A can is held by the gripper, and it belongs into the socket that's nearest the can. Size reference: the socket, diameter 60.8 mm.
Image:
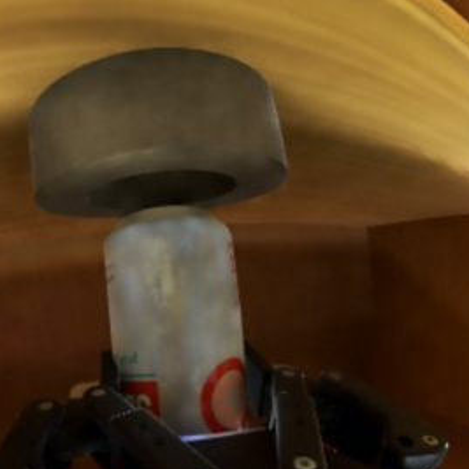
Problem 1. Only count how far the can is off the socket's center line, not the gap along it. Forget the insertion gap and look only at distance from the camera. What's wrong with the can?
Too far from the camera.

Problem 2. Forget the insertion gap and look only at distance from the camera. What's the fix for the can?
Move it toward the camera.

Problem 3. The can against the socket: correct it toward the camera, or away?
toward the camera

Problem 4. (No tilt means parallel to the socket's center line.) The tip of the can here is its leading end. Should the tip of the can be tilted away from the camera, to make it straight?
No
